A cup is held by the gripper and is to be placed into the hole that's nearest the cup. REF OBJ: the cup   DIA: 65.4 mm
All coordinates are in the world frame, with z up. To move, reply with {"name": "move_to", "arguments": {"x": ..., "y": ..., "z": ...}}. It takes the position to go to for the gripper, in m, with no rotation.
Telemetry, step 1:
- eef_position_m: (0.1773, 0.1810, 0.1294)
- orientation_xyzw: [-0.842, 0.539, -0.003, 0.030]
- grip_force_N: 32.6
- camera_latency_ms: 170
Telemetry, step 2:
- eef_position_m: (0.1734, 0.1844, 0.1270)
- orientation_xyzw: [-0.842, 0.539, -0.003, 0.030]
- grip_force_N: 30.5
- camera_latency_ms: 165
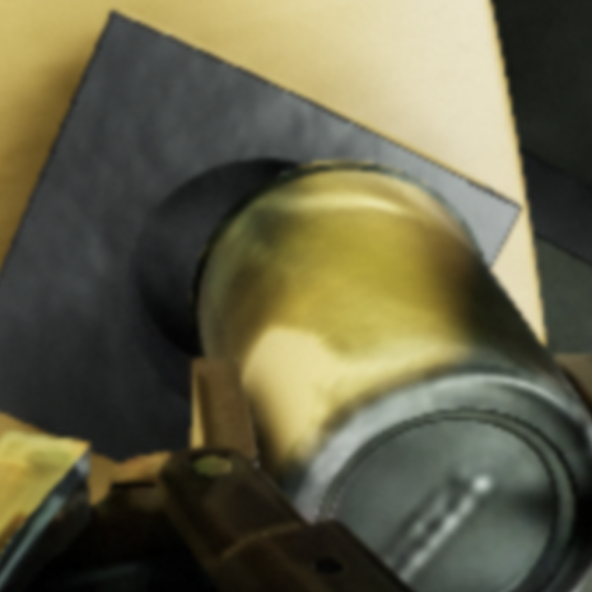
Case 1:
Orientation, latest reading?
[-0.842, 0.539, -0.003, 0.030]

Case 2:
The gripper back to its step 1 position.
{"name": "move_to", "arguments": {"x": 0.1773, "y": 0.1810, "z": 0.1294}}

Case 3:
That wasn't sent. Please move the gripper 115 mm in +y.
{"name": "move_to", "arguments": {"x": 0.1734, "y": 0.2994, "z": 0.1270}}
